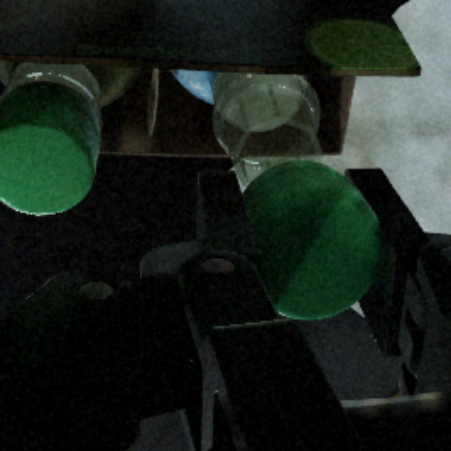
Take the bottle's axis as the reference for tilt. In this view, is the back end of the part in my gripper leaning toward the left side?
No

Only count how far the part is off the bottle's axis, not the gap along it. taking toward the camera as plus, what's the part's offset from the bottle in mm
+2 mm

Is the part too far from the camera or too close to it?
Too close to the camera, by 2 mm.

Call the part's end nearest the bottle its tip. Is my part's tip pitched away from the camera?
Yes.

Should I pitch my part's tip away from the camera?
No.
